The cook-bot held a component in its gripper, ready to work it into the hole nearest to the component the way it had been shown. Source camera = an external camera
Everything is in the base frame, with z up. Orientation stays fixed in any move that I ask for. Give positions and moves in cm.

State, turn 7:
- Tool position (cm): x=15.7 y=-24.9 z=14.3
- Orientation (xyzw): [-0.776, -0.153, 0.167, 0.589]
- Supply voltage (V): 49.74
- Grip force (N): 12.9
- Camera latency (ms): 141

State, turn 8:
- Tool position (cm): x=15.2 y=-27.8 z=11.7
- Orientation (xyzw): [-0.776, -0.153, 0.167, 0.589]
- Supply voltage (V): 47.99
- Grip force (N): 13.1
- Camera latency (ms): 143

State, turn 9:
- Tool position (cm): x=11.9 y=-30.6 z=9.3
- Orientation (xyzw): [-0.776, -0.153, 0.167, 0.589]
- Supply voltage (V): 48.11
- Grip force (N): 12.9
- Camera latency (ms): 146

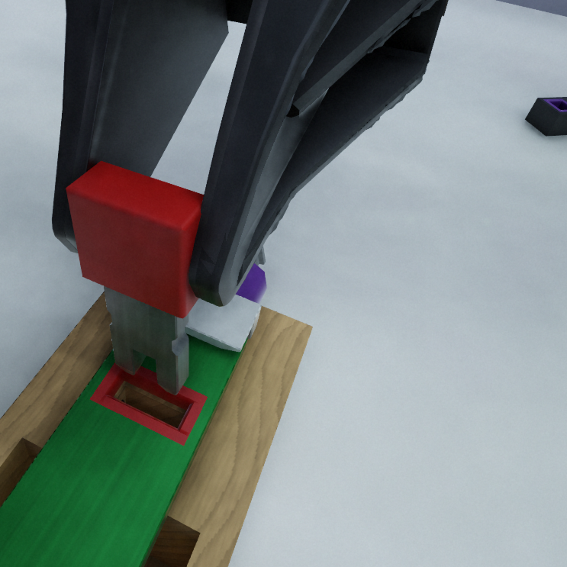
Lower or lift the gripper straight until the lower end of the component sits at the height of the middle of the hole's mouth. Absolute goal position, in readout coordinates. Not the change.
x=11.9 y=-30.6 z=9.0
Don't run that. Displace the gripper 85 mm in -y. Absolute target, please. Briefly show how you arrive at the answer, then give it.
Now at x=11.9 y=-30.6 z=9.3
Move by x=0.0 y=-8.5 z=0.0
x: 11.9 + 0.0 = 11.9
y: -30.6 - 8.5 = -39.1
z: 9.3 + 0.0 = 9.3
Answer: x=11.9 y=-39.1 z=9.3
